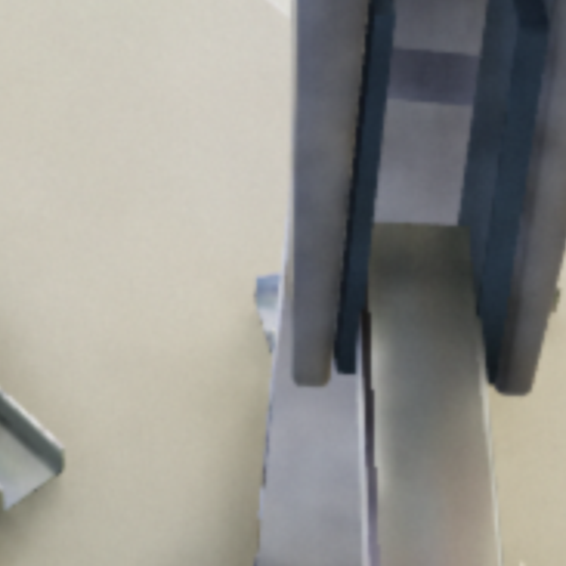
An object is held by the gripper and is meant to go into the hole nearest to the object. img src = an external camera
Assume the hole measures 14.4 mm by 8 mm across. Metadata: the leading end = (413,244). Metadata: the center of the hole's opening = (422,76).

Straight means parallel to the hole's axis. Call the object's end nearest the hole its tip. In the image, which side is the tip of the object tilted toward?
Left
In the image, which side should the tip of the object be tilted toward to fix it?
Right
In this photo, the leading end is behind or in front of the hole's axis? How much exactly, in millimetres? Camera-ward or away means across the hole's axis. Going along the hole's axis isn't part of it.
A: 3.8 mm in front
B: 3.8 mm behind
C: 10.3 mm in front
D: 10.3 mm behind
B
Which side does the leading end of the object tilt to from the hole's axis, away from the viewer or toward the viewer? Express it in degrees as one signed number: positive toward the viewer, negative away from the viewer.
-3
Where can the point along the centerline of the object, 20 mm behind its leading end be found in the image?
(421,379)
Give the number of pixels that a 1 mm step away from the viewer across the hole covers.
6.5
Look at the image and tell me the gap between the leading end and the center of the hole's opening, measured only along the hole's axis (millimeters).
22.8 mm
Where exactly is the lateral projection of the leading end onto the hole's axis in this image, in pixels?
(418,220)
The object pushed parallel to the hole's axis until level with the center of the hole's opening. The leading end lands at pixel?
(417,100)
